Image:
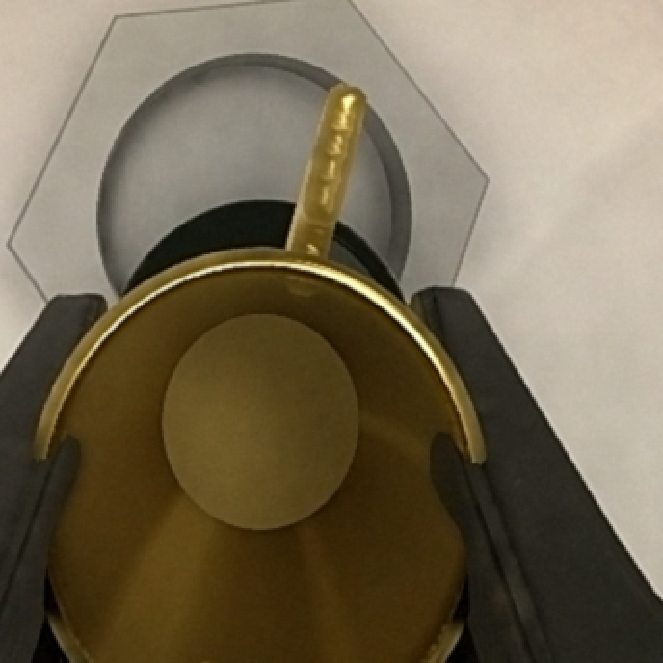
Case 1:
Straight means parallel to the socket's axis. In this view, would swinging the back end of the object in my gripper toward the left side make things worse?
Yes
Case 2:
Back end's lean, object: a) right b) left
b
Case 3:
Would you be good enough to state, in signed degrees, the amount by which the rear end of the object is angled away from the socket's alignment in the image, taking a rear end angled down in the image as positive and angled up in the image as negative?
-2°
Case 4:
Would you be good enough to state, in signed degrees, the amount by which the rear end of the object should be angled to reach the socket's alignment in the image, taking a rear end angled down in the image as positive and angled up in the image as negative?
+2°
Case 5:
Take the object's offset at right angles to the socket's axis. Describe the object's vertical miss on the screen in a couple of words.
Too far down
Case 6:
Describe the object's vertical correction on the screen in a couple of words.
Move it up
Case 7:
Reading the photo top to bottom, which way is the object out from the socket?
Toward the bottom
